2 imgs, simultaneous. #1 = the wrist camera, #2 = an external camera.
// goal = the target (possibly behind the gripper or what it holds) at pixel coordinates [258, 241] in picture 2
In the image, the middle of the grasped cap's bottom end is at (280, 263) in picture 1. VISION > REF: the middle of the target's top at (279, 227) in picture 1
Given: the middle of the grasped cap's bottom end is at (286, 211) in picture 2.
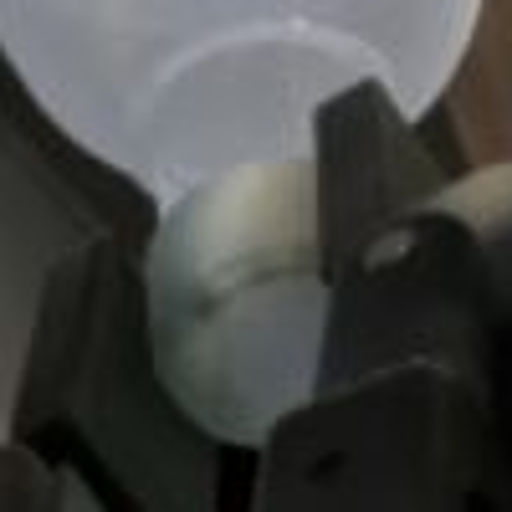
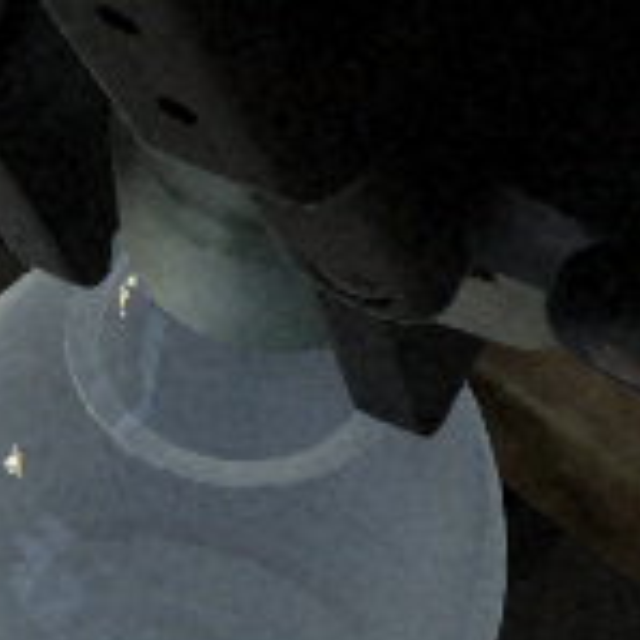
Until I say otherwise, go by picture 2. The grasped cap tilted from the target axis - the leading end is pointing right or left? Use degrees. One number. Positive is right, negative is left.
7
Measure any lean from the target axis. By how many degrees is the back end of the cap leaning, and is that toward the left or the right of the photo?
7°, toward the left.
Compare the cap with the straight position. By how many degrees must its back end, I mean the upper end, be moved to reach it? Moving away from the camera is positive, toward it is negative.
+6°
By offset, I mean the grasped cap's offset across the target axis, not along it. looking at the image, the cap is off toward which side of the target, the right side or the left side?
the right side
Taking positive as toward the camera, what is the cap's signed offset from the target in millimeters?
-1 mm
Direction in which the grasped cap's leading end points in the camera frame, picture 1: [-0.16, -0.63, 0.76]
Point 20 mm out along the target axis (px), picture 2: (292, 70)
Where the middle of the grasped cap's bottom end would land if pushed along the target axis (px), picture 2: (281, 235)
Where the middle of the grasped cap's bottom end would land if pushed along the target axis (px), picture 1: (276, 240)
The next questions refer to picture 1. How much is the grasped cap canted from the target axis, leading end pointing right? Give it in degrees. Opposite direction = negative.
-1
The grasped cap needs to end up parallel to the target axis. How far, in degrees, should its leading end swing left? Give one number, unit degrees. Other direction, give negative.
-1
